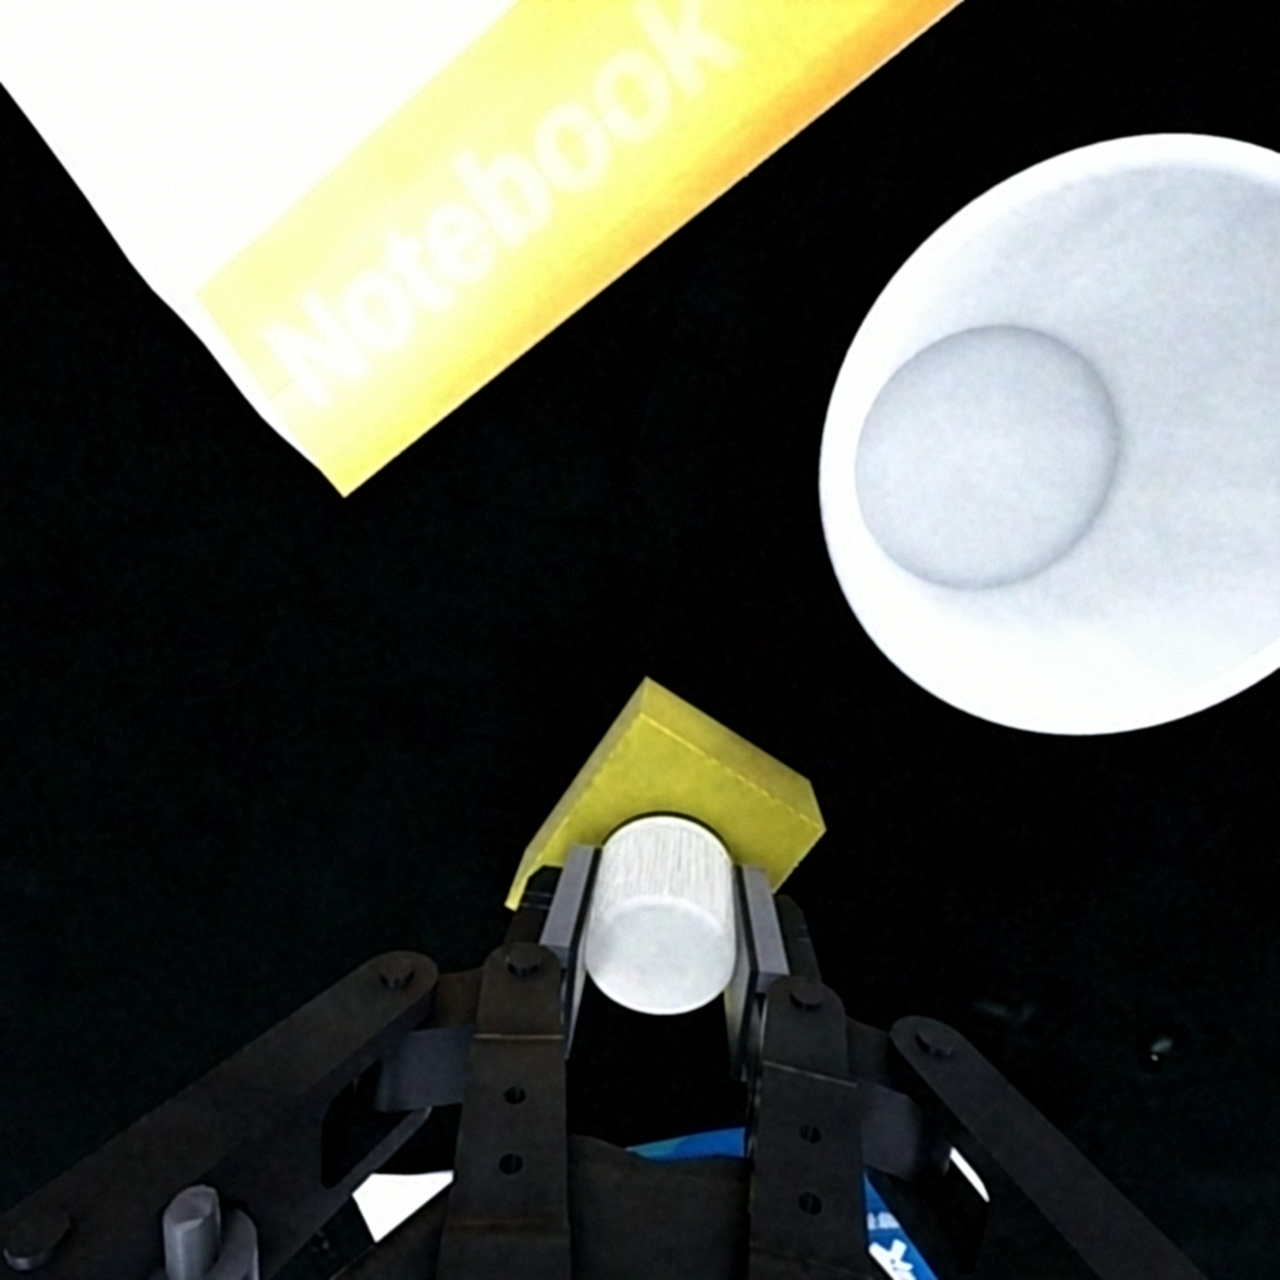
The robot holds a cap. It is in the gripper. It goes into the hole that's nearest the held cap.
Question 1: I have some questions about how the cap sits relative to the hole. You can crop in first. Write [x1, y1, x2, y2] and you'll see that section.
[530, 750, 790, 1010]
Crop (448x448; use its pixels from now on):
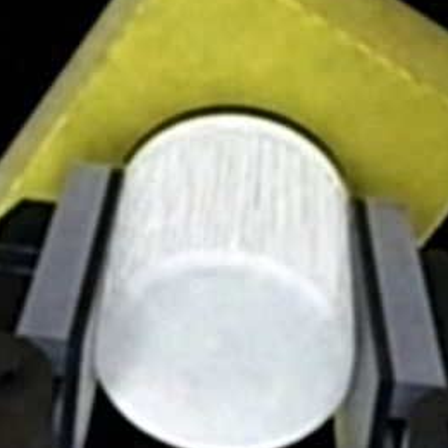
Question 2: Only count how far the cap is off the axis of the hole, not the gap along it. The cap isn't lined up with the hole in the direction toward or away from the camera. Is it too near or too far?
Too near
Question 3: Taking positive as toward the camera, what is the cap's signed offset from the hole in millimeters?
+2.1 mm
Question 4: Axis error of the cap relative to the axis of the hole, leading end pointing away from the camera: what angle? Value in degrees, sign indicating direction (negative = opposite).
-6
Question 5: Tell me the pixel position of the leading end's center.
(232, 211)
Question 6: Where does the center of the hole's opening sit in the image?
(231, 214)
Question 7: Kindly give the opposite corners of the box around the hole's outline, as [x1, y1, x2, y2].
[111, 104, 353, 318]
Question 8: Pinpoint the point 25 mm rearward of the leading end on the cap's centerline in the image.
(222, 360)
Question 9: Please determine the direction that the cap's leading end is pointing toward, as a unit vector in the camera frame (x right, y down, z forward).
[0.07, -0.37, 0.92]
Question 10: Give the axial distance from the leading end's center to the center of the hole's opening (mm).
2.5 mm
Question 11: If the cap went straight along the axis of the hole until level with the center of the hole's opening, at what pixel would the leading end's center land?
(232, 200)
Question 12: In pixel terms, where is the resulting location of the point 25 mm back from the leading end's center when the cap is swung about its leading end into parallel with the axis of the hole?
(225, 339)
